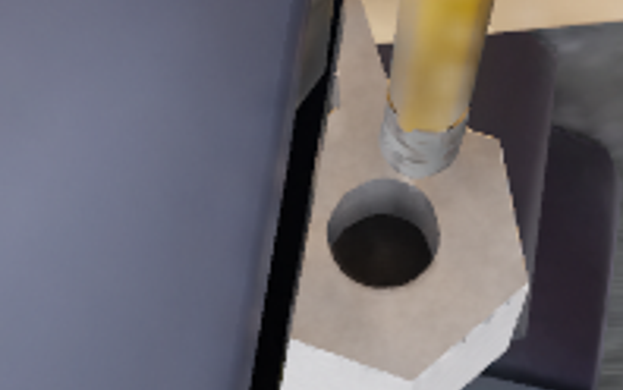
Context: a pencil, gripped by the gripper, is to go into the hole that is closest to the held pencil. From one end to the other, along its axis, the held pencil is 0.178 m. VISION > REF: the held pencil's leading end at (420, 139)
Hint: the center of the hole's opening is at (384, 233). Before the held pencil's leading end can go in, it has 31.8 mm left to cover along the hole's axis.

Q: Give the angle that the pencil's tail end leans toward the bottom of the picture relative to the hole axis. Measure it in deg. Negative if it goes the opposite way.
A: 0

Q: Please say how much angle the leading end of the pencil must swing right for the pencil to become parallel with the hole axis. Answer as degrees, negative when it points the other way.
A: 1

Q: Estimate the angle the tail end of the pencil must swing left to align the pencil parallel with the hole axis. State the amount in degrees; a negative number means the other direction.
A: 1

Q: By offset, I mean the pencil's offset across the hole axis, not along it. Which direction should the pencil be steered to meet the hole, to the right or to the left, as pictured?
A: It should be steered to the left.

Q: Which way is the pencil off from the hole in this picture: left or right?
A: right

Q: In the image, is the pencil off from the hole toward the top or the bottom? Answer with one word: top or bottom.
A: top

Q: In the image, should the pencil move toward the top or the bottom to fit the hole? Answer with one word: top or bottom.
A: bottom
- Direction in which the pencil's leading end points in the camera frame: [-0.07, 0.38, 0.92]
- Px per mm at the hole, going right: 9.2
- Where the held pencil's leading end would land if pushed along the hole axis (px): (409, 222)
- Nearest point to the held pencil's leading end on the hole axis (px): (391, 151)
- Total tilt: 1°
